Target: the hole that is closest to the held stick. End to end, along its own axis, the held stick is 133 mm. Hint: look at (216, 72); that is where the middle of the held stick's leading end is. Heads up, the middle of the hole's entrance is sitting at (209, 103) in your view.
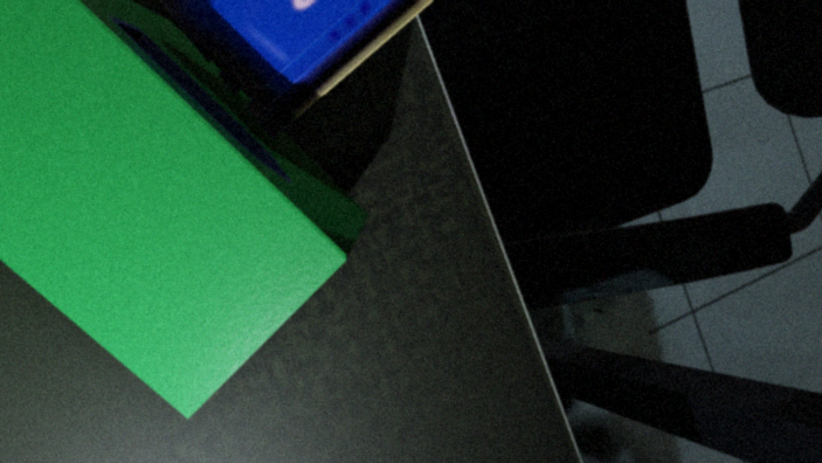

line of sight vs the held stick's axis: 80 deg
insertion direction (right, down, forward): [-0.70, 0.69, 0.18]
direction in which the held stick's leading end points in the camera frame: [-0.78, 0.61, 0.15]
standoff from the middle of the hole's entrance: 3.7 mm
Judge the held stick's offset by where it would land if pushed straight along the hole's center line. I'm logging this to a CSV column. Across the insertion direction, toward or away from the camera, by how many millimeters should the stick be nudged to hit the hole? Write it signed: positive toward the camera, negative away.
9.8
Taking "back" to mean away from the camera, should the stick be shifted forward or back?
forward
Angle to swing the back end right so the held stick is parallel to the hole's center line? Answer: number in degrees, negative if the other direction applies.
-7
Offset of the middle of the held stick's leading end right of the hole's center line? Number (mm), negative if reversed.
-2.5
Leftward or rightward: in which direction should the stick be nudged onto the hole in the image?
Rightward
